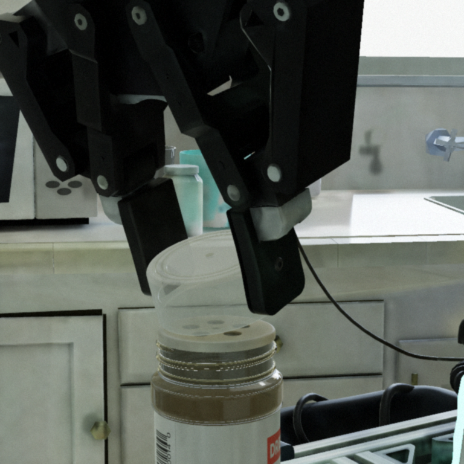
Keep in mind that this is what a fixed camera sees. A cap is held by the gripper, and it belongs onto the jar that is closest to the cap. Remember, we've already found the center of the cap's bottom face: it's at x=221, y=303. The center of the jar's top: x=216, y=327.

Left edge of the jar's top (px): x=156, y=328
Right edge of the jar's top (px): x=275, y=327
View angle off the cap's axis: 66°
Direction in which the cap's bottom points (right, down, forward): [0.21, 0.91, 0.35]
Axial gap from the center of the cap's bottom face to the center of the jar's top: 7 mm
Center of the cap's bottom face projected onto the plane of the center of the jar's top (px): x=221, y=325
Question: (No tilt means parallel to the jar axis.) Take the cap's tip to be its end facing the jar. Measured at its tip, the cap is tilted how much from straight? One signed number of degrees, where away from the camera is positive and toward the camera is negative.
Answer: +13°
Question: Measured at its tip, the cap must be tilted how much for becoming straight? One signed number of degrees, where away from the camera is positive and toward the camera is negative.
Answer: -13°
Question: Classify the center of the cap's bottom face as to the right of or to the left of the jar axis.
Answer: Right
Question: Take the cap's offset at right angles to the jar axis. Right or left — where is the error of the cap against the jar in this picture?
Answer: Right
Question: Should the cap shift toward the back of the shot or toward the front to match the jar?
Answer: Toward the front
